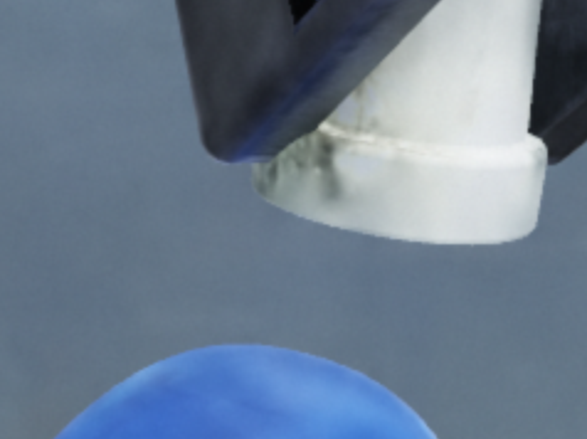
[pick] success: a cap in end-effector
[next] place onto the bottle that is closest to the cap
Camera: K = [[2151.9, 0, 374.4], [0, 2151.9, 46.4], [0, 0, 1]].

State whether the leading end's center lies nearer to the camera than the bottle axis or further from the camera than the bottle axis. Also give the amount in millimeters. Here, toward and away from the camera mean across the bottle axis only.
9.0 mm further

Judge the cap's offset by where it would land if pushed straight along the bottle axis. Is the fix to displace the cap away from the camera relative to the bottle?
No

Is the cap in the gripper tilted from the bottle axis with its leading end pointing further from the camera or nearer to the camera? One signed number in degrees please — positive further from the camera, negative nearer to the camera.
-2

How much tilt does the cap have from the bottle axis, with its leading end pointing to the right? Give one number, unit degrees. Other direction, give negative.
2

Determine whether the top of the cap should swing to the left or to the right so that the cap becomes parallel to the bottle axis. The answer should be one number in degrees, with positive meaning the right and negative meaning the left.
2
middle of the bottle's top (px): (272, 367)
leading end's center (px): (392, 204)
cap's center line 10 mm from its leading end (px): (410, 94)
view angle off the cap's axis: 77 deg
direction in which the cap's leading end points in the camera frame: [-0.15, 0.98, 0.16]
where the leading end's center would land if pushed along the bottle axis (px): (363, 350)
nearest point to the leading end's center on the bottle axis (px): (301, 214)
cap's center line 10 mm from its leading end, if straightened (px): (414, 95)
